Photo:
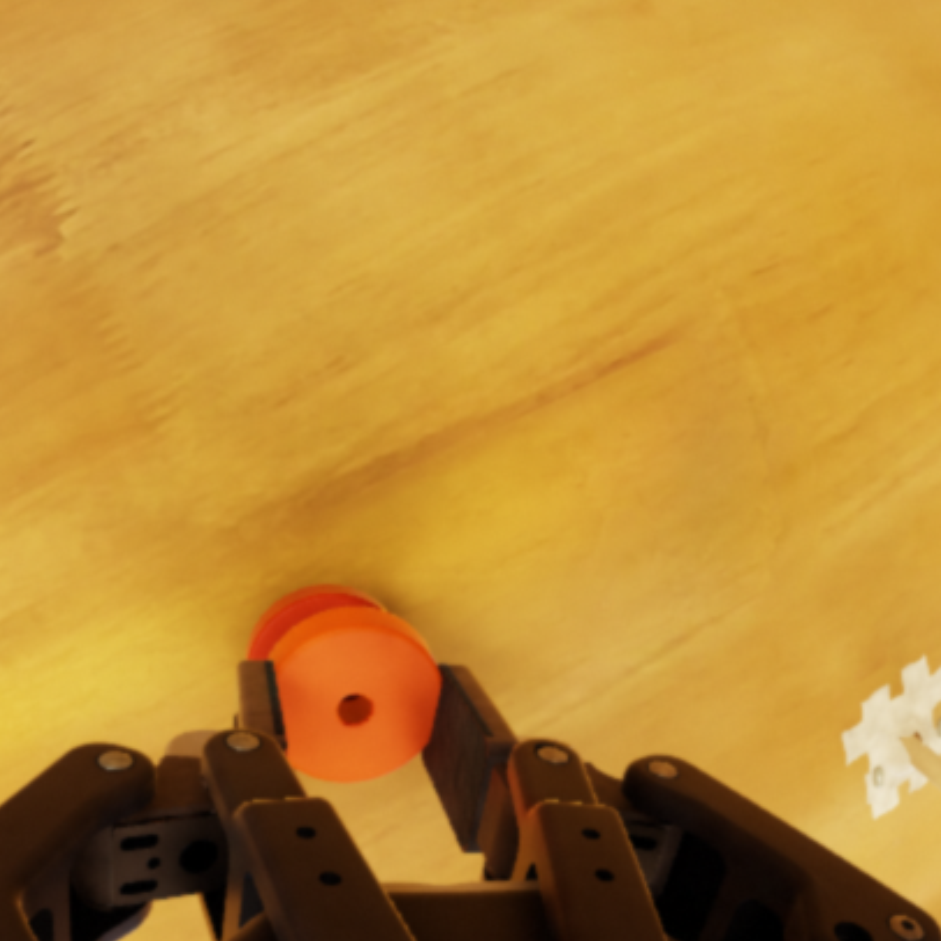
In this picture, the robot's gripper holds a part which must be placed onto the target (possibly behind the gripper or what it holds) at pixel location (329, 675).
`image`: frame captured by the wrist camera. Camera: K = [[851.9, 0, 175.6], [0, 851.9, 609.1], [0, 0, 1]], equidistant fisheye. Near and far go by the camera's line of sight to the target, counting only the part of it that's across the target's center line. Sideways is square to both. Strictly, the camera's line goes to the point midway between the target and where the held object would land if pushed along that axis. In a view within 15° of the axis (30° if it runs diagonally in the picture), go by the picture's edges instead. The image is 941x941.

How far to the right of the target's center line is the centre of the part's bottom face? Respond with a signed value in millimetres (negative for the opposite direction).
+2.9

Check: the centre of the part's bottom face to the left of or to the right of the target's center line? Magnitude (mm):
Right, 2.9 mm

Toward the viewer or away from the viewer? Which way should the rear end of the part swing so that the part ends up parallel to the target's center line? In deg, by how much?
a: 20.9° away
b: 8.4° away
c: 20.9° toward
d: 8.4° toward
d

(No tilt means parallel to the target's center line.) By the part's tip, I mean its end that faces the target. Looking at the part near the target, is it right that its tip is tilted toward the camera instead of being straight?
Yes

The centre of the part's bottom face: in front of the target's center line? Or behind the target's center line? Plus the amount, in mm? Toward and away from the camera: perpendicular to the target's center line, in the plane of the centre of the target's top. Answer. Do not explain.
In front, 0.6 mm
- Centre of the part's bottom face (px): (348, 685)
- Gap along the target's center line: 10.4 mm
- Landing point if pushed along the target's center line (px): (341, 668)
